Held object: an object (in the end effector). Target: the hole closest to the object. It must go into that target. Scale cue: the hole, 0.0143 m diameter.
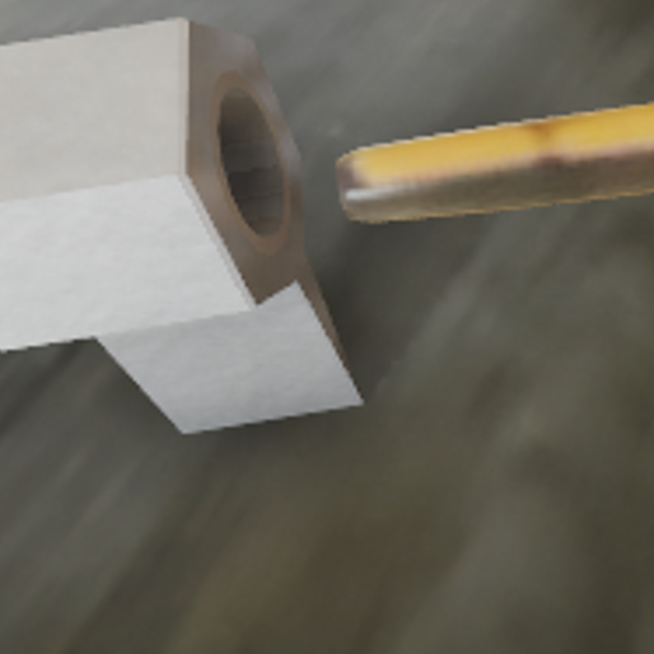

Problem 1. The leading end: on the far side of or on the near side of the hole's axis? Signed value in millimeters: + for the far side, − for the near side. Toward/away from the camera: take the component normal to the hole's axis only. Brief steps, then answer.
Leading end at x=345, y=188, hole at x=254, y=164
Gap along the axis ≈ 6.5 mm
Pushed straight in, it lands at x=282, y=198
Its miss has a component of 20.2 px to the far side
Scale that way ≈ 3.63 px/mm
Offset = 20.2 / 3.63 = 5.6 mm
Answer: 5.6
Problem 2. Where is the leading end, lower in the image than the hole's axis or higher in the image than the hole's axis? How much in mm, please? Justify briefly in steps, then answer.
Leading end at x=345, y=188, hole at x=254, y=164
Gap along the axis ≈ 6.5 mm
Pushed straight in, it lands at x=282, y=198
Its miss has a component of 38.2 px toward the bottom of the picture
Scale that way ≈ 10.3 px/mm
Offset = 38.2 / 10.3 = 3.7 mm
Answer: 3.7 mm lower
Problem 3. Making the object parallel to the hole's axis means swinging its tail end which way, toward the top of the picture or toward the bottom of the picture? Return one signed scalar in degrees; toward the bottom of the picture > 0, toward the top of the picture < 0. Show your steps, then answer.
Leading end at x=345, y=188
20 mm back along its center line: x=539, y=162
If it were straight, that would be at x=538, y=157
The difference has a component of 5.7 px toward the bottom of the picture
At about 9.75 px/mm, that's 5.7 / 9.75 = 0.6 mm
Its tail end leans asin(0.6 / 20) = 2° that way, so its leading end points toward the top of the picture
Answer: -2
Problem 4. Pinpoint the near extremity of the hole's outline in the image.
x=222, y=166
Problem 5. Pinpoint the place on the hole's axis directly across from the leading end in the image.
x=322, y=153
